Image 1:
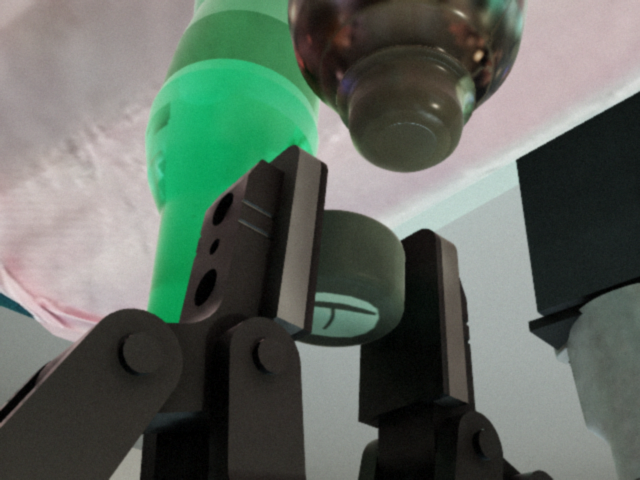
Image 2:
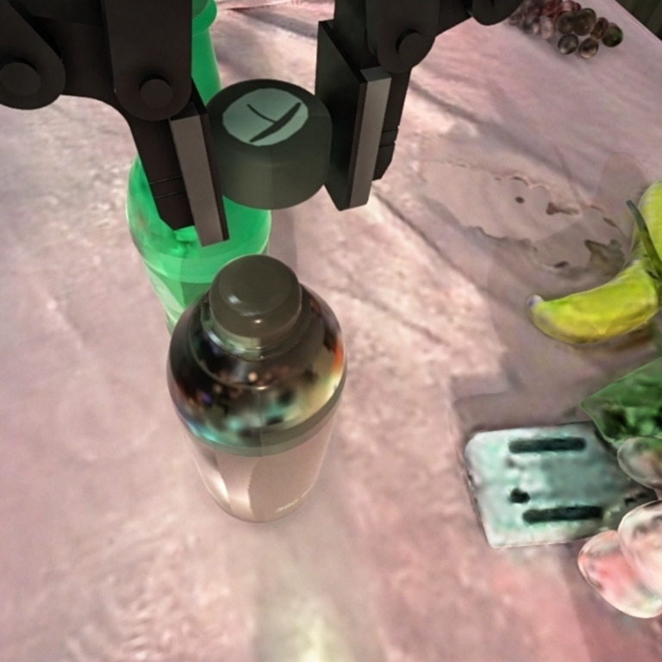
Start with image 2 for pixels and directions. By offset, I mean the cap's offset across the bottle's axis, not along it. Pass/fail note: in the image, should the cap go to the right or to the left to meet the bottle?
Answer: To the left

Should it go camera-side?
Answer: Yes.
